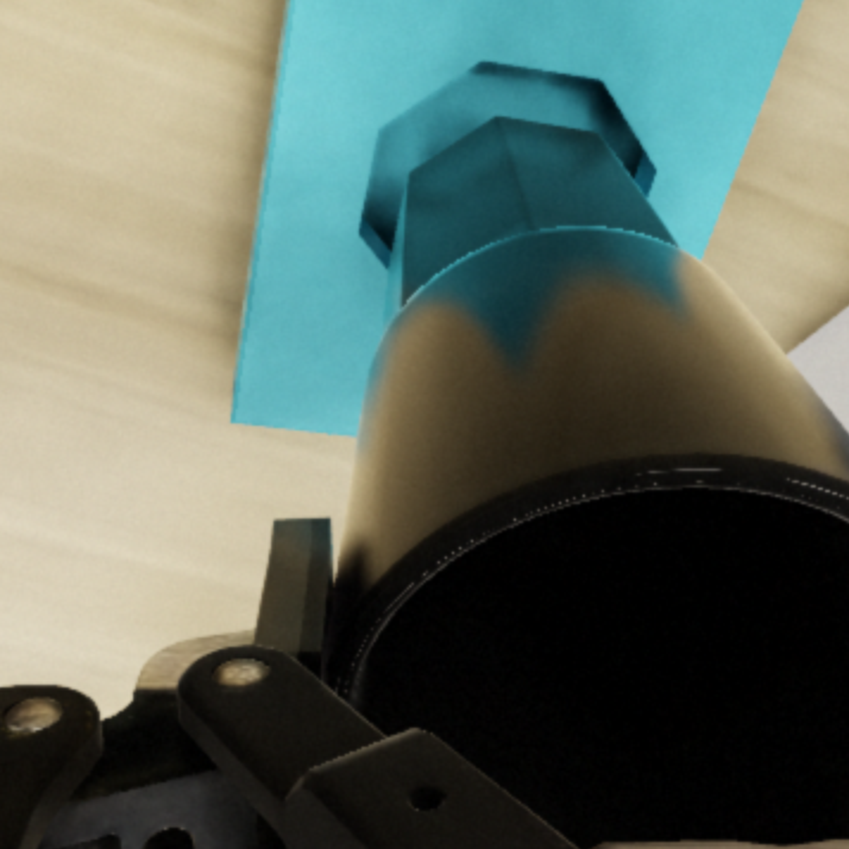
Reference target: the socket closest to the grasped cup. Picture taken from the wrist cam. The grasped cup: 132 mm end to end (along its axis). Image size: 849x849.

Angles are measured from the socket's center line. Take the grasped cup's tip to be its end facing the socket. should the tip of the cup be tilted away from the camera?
no
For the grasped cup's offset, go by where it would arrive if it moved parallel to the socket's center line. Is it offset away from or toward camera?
Away
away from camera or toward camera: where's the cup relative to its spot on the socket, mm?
away from camera, 7 mm
